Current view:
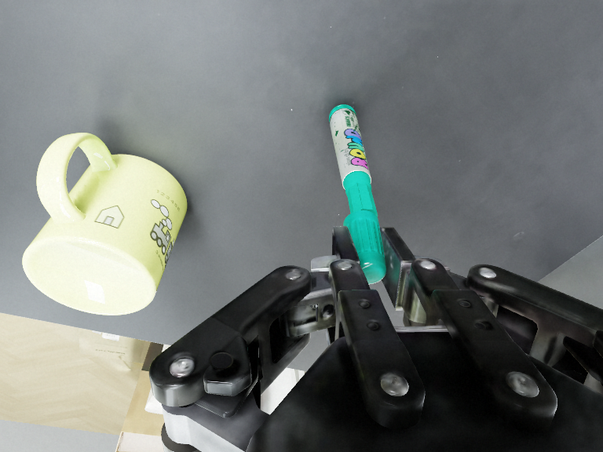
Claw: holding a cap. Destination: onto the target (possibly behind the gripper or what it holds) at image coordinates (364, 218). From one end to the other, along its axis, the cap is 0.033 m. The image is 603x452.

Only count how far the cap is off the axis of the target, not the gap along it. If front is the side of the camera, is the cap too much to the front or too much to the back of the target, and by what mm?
Too much to the front, 1.6 mm.
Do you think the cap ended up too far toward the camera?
Yes
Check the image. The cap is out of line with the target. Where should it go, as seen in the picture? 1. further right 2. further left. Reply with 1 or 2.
1
